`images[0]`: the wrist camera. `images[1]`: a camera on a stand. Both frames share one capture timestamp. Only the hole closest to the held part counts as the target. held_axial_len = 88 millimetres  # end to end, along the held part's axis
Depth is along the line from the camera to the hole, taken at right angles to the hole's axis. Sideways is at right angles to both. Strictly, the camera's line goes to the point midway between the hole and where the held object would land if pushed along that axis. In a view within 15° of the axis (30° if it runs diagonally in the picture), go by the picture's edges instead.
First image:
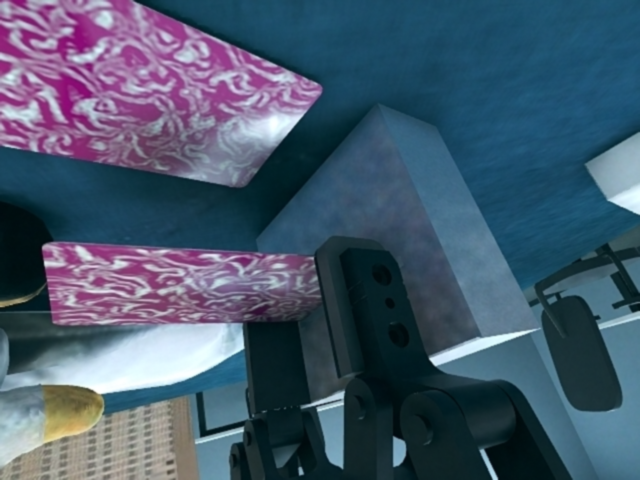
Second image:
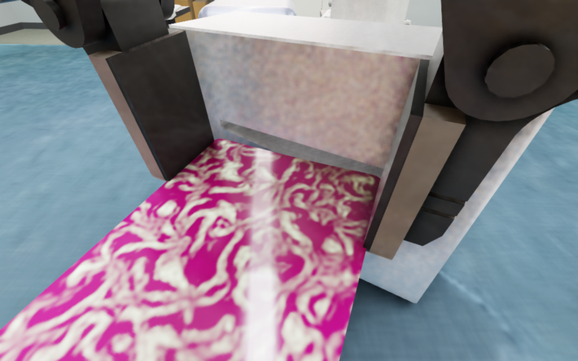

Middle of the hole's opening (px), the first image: (342, 293)
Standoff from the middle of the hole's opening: 0.33 cm
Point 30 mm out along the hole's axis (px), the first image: (273, 295)
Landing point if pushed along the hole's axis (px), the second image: (296, 150)

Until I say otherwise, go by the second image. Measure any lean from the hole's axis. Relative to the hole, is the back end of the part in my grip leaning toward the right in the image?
Yes

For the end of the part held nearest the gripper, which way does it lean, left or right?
right
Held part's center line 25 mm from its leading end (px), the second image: (252, 213)
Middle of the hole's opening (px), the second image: (296, 151)
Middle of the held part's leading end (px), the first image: (335, 294)

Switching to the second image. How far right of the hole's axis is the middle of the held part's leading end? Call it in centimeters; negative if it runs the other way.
-0.01
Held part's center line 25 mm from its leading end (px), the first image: (273, 293)
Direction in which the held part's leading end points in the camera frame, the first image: [0.86, 0.08, 0.51]
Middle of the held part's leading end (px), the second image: (291, 155)
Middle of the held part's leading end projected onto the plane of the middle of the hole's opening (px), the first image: (342, 293)

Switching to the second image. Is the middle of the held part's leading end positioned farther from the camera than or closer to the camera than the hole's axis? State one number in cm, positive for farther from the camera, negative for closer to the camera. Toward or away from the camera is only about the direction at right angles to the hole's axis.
-0.01

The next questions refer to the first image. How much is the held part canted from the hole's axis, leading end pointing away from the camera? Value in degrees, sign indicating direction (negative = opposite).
-6.6

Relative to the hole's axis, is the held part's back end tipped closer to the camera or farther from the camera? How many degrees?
6.6° farther
